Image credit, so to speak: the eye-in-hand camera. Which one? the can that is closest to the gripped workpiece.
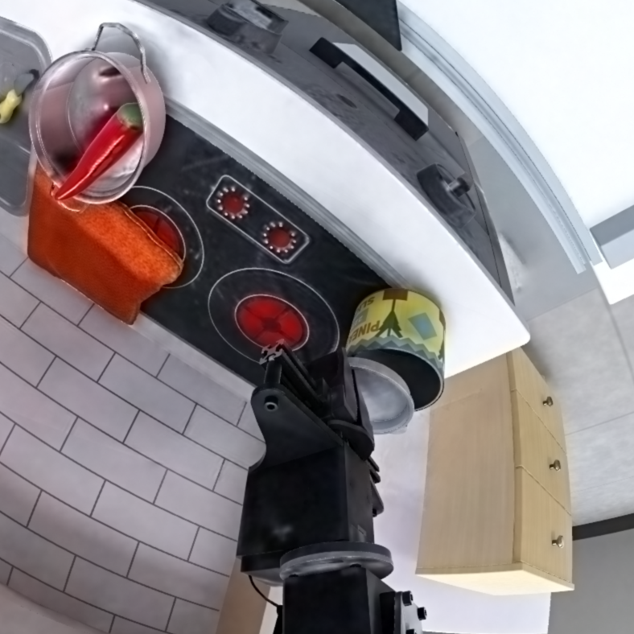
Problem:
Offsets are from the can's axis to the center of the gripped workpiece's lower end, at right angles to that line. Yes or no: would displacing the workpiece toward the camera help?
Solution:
Yes

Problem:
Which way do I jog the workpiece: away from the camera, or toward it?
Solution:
toward

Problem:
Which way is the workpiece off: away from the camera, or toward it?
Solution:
away

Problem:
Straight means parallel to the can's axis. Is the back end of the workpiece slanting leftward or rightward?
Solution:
It slants leftward.

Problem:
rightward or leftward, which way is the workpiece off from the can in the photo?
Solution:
leftward

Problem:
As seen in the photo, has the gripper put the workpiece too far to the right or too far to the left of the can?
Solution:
It has put it too far to the left.

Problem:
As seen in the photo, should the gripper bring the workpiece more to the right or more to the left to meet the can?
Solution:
It should bring it more to the right.

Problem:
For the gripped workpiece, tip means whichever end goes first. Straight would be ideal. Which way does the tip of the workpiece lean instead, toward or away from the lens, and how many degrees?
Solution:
Away from the lens, 2°

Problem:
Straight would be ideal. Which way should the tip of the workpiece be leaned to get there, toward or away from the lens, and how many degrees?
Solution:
Toward the lens, 2°
